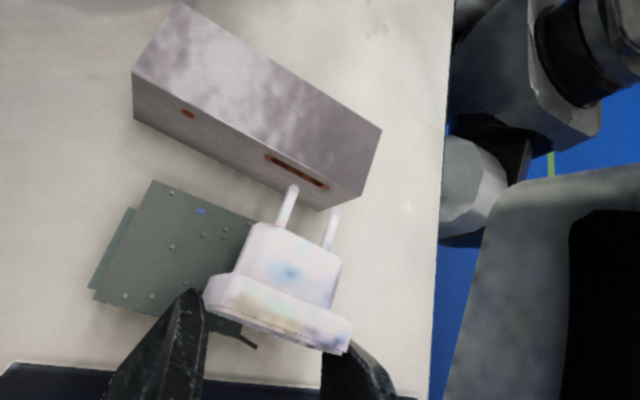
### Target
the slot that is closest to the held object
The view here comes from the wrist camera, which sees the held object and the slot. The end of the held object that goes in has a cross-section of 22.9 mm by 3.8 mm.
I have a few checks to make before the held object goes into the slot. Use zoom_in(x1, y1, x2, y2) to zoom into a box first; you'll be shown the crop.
zoom_in(180, 100, 480, 400)
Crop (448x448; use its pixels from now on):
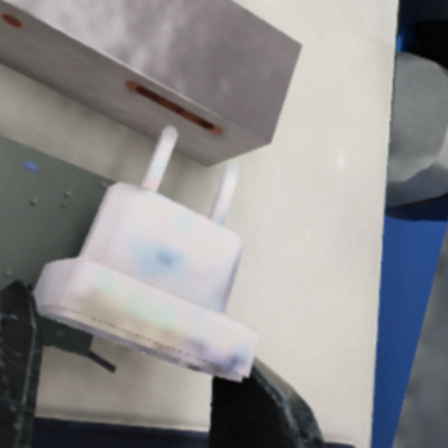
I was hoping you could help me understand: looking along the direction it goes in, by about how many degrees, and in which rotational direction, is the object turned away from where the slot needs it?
3.9° clockwise
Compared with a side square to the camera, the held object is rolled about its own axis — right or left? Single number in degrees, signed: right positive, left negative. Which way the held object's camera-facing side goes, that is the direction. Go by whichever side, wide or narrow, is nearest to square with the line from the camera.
23.8
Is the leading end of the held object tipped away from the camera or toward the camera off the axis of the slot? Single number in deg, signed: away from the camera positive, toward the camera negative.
3.5
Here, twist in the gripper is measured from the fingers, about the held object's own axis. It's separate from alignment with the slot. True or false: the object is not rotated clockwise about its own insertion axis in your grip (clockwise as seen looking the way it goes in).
False
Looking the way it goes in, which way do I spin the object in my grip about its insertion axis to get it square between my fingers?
Counterclockwise
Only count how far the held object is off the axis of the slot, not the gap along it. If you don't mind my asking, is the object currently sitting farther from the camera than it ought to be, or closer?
closer
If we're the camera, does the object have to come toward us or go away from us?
away from us
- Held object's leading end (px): (203, 146)
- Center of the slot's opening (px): (175, 108)
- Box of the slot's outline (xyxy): [135, 86, 213, 128]
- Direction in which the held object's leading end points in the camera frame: [0.30, -0.86, 0.41]
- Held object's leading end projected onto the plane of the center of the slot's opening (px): (215, 113)
